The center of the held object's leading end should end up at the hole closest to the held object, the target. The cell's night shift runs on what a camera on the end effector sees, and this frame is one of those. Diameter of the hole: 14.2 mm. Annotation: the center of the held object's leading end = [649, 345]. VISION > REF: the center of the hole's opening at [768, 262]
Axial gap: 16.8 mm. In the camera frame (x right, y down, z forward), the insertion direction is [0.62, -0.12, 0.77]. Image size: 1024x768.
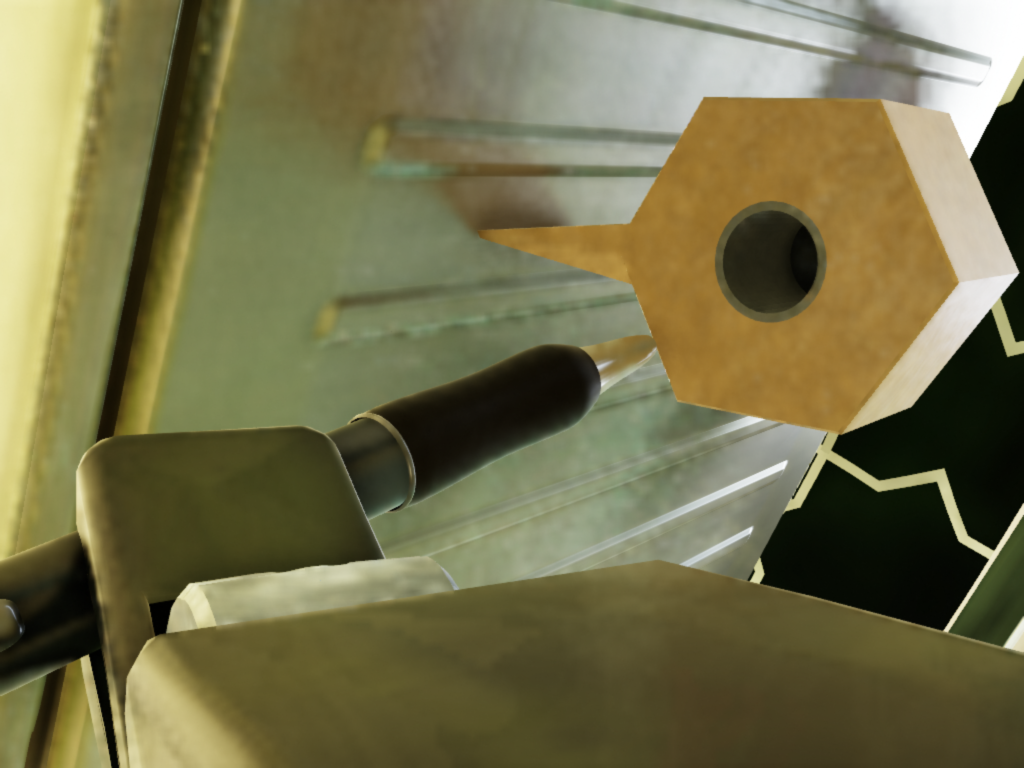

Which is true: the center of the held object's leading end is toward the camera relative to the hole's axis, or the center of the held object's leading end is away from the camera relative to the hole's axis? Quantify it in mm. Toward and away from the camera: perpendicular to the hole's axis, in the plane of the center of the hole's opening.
away, 10.4 mm
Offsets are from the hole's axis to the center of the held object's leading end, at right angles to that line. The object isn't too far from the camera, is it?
Yes, it is.
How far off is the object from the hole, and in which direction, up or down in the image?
9.0 mm down
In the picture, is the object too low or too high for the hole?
It's too low in the picture.
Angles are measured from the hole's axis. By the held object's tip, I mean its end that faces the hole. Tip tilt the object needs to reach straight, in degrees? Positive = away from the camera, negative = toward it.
+5°
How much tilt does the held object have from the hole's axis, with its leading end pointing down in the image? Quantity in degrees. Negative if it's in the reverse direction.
-9
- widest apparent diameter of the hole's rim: 103 px
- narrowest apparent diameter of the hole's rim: 94 px
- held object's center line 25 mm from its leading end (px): [526, 398]
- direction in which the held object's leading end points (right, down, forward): [0.66, -0.28, 0.70]
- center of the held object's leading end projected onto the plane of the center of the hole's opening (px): [710, 334]
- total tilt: 10°
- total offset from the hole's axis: 13.7 mm
